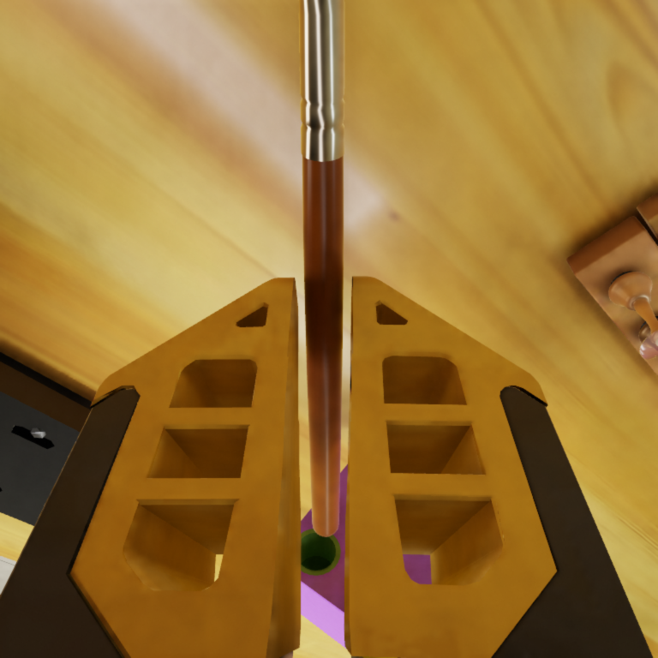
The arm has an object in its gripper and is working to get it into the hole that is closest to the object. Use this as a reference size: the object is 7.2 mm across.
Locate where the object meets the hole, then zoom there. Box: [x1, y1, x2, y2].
[270, 430, 450, 610]
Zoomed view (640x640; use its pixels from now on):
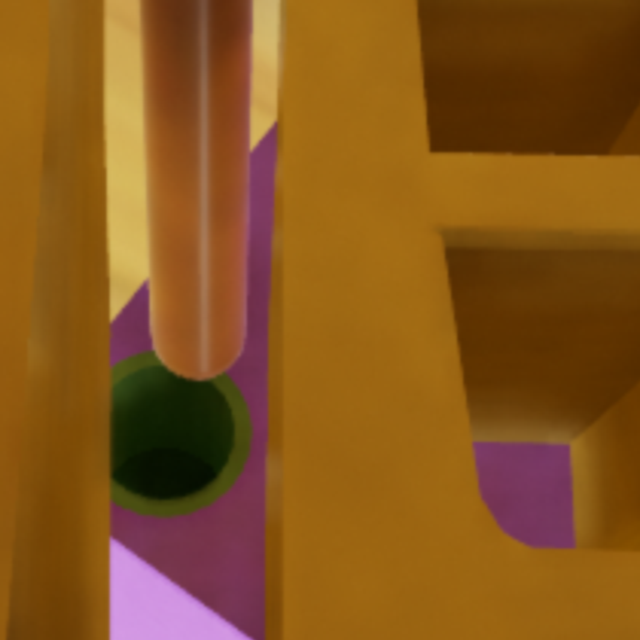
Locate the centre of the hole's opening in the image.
(164, 430)
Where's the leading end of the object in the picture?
(198, 347)
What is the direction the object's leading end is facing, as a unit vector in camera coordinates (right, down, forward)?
[0.00, 0.75, 0.67]
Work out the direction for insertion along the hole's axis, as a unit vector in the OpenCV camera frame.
[-0.02, 0.76, 0.65]
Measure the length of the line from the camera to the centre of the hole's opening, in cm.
17.7 cm
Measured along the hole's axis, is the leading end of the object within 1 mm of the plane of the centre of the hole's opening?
No
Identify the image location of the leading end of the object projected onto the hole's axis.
(164, 327)
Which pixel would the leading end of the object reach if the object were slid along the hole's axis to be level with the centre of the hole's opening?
(196, 449)
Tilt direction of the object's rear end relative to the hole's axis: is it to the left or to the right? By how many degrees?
0.9 degrees left
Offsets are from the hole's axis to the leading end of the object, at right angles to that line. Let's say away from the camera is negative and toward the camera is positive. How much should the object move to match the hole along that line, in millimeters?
-1.6 mm
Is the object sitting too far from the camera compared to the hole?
No
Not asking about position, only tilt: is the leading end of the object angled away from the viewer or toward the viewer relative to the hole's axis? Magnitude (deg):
0.9 degrees away
